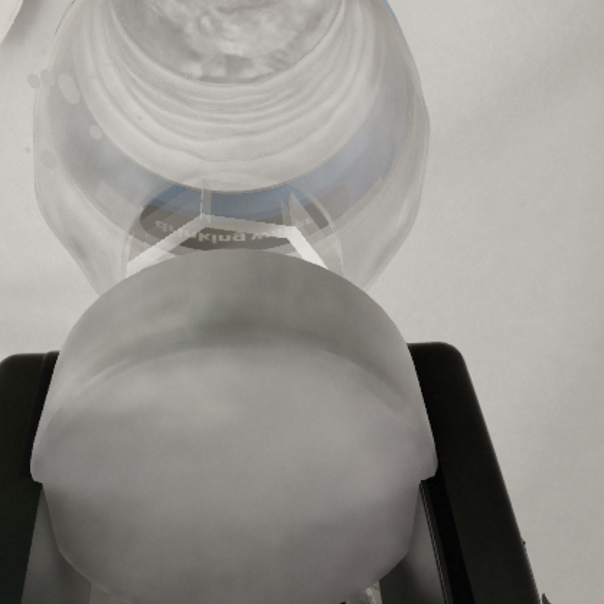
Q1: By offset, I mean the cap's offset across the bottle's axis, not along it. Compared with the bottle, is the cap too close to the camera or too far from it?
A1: Too close
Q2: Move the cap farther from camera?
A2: Yes
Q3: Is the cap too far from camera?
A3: No
